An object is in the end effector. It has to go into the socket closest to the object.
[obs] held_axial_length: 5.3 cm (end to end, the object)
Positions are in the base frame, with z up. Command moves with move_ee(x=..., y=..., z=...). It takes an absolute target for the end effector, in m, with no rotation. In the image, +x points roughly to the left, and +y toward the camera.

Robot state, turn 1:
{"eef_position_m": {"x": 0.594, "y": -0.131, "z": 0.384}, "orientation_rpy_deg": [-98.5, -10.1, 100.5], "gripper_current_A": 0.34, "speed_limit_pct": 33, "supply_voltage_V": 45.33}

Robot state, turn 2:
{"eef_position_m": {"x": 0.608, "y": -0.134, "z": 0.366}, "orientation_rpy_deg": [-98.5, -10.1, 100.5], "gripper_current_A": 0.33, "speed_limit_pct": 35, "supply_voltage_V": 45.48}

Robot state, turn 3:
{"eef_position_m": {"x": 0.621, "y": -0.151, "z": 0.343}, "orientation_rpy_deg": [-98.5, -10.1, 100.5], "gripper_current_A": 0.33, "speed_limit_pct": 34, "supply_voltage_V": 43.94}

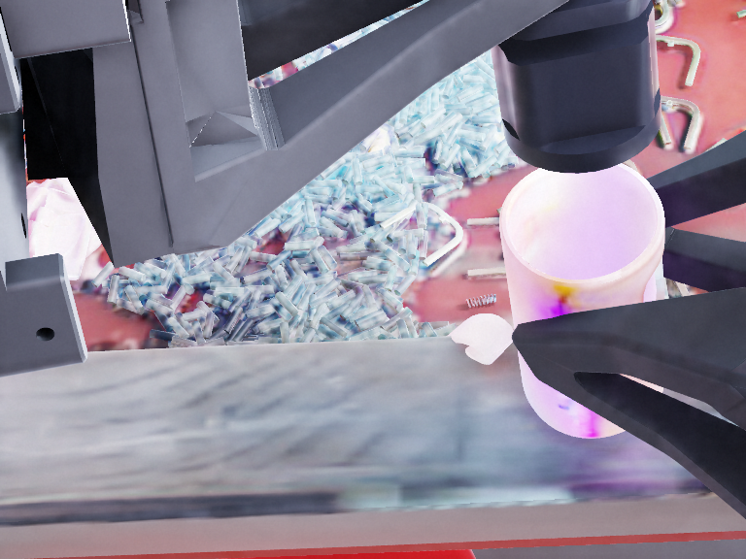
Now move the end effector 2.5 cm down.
move_ee(x=0.621, y=-0.151, z=0.318)

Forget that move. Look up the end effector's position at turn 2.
{"x": 0.608, "y": -0.134, "z": 0.366}

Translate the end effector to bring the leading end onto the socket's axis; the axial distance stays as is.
move_ee(x=0.622, y=-0.152, z=0.343)

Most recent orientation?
[-98.5, -10.1, 100.5]
